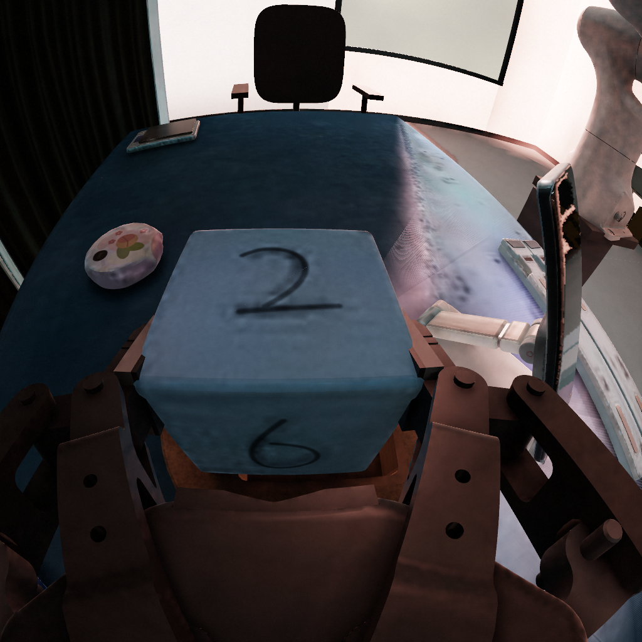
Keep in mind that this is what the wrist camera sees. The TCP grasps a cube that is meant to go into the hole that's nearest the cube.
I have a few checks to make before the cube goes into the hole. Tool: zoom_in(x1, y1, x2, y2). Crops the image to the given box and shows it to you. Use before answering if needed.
zoom_in(80, 240, 440, 600)
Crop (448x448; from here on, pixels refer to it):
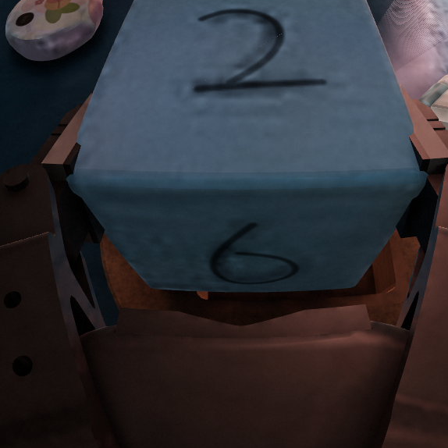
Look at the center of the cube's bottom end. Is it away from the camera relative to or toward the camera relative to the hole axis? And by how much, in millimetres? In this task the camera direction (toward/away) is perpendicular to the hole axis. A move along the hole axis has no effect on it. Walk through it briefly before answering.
Lower end at [249, 198], hole at [292, 205]
Gap along the axis ≈ 8.1 mm
Pushed straight in, it lands at [250, 207]
Its miss has a component of 3.1 px toward the camera
Scale that way ≈ 2.38 px/mm
Offset = 3.1 / 2.38 = 1.3 mm
=> toward, 1.3 mm
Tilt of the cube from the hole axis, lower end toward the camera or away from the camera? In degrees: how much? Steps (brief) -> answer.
If it were straight, the cube would be seen about 24° from end-on
It's seen about 30° from end-on
Its top leans 30 - 24 = 6° away from the camera, so its lower end points toward the camera
=> toward, 6°
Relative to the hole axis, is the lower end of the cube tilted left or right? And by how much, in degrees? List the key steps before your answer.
Lower end at [249, 198]
50 mm back along its center line: [245, 105]
If it were straight, that would be at [243, 120]
The difference has a component of 0.5 px right
At about 3.8 px/mm, that's 0.5 / 3.8 = 0.1 mm
Its top leans asin(0.1 / 50) = 0° that way
=> 0°
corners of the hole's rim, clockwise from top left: [205, 126], [368, 124], [397, 291], [195, 300]
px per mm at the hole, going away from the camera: 2.4
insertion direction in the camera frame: [-0.07, 0.61, 0.79]
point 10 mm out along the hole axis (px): [294, 194]
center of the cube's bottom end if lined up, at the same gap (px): [293, 196]
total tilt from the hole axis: 6°
